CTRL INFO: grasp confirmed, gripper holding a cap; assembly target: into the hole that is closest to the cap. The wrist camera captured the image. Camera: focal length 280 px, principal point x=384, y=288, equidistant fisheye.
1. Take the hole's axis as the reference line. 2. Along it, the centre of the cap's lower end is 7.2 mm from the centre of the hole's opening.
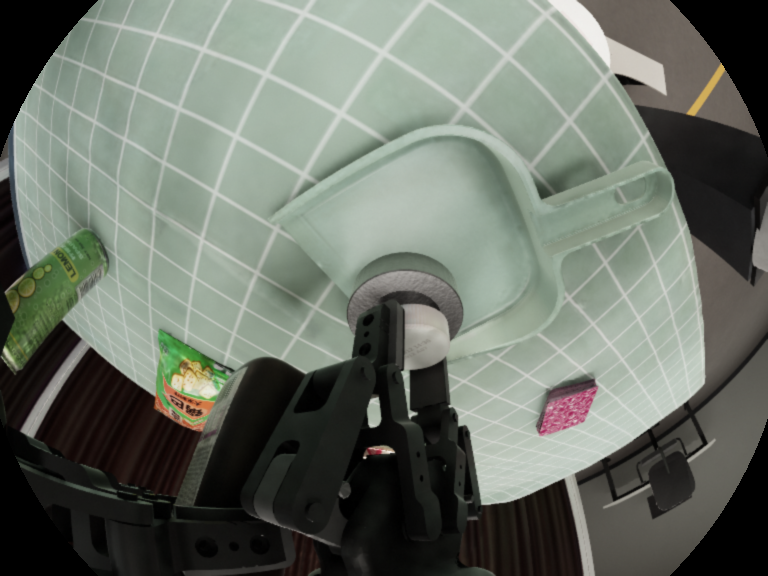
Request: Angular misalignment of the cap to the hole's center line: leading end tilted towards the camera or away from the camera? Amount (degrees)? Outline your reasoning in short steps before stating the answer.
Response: If it were straight, the cap would be seen about 43° from end-on
It's seen about 52° from end-on
Its rear end leans 52 - 43 = 9° away from the camera, so its leading end points towards the camera
=> 9 degrees towards
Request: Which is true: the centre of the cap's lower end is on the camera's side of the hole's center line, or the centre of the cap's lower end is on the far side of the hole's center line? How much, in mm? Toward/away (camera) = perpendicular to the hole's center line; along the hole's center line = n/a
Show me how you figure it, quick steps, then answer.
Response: Leading end at x=411, y=328, hole at x=405, y=320
Gap along the axis ≈ 7.2 mm
Pushed straight in, it lands at x=411, y=319
Its miss has a component of 0.3 px towards the camera
Scale that way ≈ 1.27 px/mm
Offset = 0.3 / 1.27 = 0.2 mm
=> 0.2 mm to the camera's side
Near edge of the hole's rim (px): x=404, y=290
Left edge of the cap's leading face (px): x=374, y=329
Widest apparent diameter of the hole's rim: 73 px
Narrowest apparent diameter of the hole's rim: 54 px
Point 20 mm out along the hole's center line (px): x=405, y=345
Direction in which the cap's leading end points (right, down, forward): [0.04, -0.69, 0.72]
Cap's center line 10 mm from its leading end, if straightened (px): x=411, y=341
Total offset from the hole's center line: 3.5 mm
